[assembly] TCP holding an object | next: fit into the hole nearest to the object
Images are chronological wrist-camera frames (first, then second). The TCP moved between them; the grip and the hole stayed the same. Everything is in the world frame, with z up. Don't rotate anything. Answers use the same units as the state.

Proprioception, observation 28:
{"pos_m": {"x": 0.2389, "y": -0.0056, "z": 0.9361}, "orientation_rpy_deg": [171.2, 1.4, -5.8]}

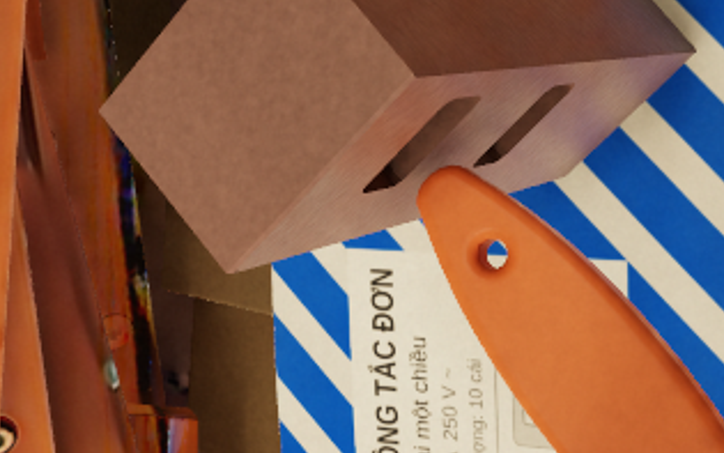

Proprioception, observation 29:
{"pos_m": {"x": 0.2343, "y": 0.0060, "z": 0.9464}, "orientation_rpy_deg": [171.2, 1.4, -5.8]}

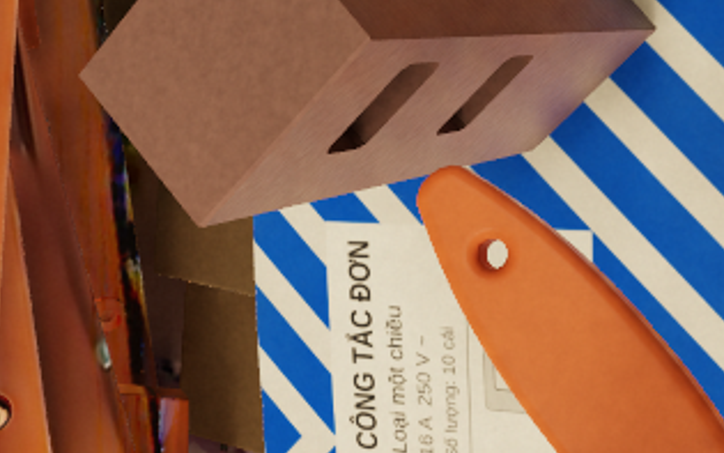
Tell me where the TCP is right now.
{"x": 0.2343, "y": 0.0060, "z": 0.9464}
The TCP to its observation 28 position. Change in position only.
{"x": 0.0046, "y": -0.0116, "z": -0.0103}
